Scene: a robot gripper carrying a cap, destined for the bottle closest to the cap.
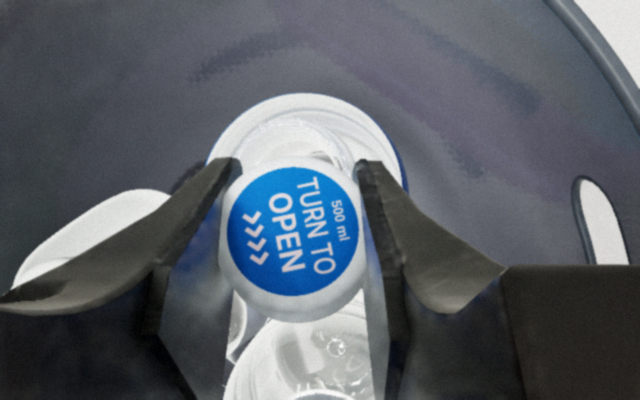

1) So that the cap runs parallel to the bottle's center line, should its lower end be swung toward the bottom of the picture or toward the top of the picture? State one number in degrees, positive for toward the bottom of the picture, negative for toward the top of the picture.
-12
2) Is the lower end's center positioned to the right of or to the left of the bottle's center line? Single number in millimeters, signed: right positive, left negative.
+3.0
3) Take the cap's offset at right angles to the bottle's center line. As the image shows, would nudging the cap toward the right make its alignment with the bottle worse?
Yes
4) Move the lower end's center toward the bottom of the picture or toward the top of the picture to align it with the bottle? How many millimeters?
16.1 mm up
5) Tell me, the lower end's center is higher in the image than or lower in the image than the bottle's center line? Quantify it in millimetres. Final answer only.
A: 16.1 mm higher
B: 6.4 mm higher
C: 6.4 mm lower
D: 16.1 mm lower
D
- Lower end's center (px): (297, 247)
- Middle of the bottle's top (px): (287, 174)
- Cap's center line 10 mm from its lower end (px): (294, 237)
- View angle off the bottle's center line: 8 degrees
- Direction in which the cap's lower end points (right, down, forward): [0.03, 0.27, 0.96]
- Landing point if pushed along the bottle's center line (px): (300, 247)
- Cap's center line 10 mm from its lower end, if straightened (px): (293, 247)
